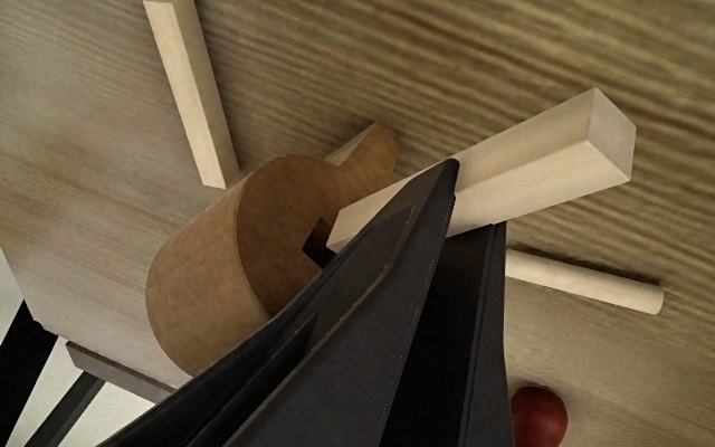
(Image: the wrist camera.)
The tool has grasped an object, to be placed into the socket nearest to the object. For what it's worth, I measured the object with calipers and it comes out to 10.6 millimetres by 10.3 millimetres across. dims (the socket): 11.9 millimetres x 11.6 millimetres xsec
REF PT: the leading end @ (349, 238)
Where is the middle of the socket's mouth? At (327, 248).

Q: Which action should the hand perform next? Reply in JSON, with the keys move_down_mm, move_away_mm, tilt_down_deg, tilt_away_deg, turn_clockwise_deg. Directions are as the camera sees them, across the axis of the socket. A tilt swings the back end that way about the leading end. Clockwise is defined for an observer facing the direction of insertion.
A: {"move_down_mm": -0.3, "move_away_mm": -0.6, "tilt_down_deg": -4, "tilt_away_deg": 10, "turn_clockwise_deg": 11}

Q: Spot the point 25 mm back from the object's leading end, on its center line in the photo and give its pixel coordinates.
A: (417, 211)

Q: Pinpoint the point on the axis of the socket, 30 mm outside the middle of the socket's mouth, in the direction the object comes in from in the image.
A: (415, 201)

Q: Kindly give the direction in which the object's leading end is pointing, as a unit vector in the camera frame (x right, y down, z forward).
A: [-0.56, 0.24, 0.79]

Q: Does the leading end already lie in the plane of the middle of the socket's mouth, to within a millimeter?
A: no

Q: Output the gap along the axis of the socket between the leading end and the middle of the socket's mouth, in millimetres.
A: 7.6 mm

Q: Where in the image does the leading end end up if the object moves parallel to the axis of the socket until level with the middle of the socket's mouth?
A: (329, 248)

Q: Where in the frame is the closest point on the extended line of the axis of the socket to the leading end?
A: (347, 237)
